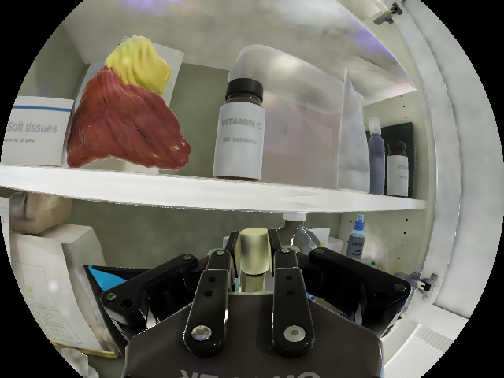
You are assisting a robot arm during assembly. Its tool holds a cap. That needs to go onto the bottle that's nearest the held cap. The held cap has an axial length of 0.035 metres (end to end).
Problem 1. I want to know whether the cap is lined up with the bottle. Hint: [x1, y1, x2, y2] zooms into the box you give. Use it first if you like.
[190, 200, 290, 300]
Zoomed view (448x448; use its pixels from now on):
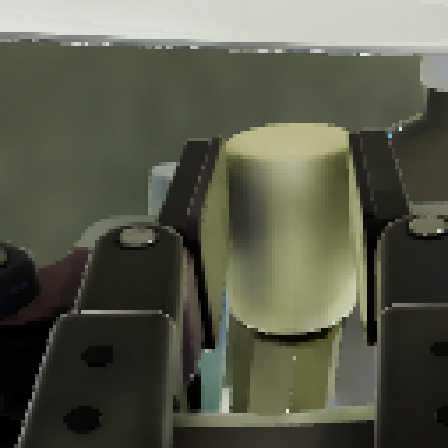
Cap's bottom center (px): [293, 305]
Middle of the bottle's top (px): [289, 322]
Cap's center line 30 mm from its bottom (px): [287, 163]
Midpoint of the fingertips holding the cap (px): [289, 183]
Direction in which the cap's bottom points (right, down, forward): [0.04, 1.00, 0.04]
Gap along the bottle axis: 0.003 m
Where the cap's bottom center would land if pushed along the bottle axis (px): [291, 317]
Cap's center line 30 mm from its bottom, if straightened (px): [307, 162]
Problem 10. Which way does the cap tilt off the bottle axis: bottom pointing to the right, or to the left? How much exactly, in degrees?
Right, 7.1 deg
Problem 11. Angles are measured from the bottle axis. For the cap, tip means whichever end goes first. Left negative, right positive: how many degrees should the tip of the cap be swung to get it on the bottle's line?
-7.1°
